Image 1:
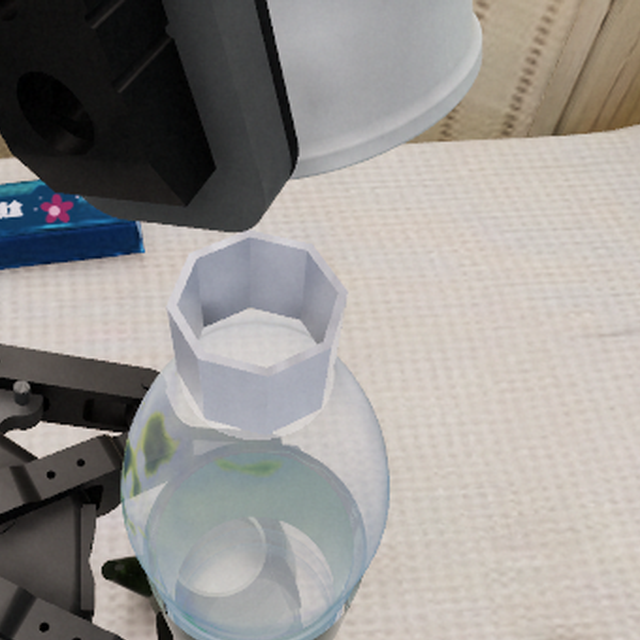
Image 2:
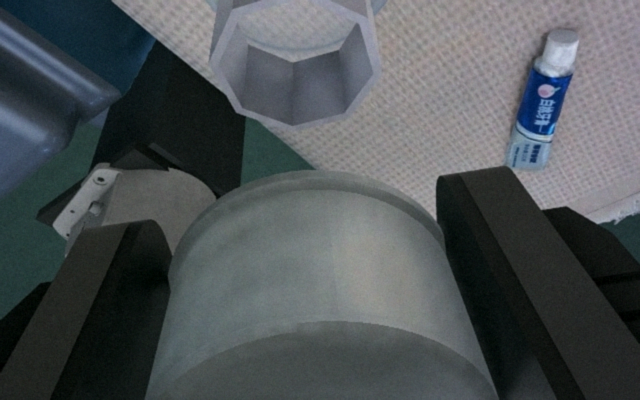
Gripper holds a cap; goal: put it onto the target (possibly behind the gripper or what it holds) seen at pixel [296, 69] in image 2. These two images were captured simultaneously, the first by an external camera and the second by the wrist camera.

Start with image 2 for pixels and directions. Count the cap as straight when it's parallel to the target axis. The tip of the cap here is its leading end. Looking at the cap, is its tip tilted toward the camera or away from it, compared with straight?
away
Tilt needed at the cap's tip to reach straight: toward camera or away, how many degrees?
Toward, 18°
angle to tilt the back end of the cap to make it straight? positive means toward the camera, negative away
-18°
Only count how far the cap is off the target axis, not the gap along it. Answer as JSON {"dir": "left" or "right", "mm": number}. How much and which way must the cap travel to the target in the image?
{"dir": "left", "mm": 1.7}
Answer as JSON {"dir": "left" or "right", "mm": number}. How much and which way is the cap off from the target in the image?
{"dir": "right", "mm": 1.7}
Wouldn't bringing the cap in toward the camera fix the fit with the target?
Yes
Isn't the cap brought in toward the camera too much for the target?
No
